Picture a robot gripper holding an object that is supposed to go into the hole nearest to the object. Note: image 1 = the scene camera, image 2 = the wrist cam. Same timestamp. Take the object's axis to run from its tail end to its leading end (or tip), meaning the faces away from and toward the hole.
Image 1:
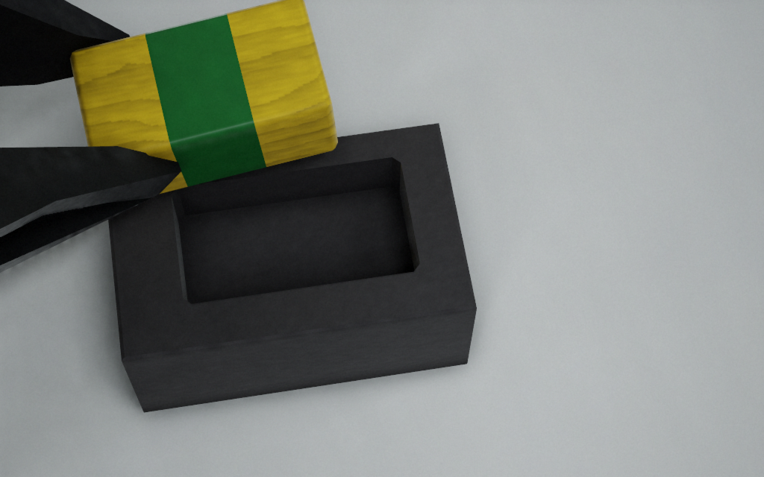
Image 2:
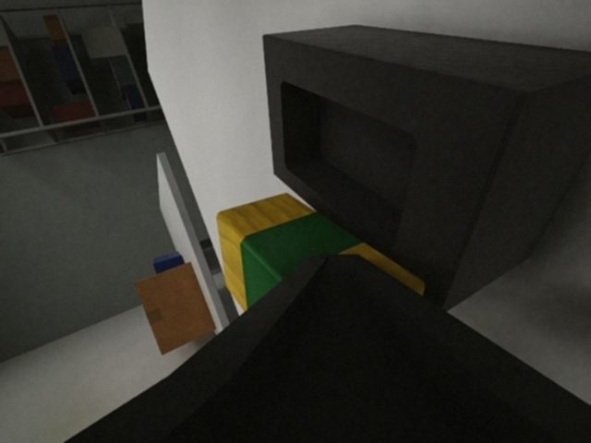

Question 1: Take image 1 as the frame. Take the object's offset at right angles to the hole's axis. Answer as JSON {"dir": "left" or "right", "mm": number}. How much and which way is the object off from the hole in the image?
{"dir": "left", "mm": 12.6}
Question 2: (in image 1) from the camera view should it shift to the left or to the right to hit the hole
to the right
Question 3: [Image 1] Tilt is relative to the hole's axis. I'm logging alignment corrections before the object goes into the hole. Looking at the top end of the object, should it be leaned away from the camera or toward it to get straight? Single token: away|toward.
away
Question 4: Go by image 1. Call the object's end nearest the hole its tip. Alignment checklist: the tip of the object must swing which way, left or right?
left
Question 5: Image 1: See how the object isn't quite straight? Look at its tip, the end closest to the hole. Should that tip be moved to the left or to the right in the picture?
Left
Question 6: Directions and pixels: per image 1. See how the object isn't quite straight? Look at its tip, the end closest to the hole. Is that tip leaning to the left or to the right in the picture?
Right
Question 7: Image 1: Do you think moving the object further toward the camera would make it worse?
No
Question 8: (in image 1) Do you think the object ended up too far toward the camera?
No
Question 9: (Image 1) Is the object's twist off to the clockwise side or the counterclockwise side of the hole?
counterclockwise
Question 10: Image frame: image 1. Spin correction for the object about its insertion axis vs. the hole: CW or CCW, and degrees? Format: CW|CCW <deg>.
CW 5
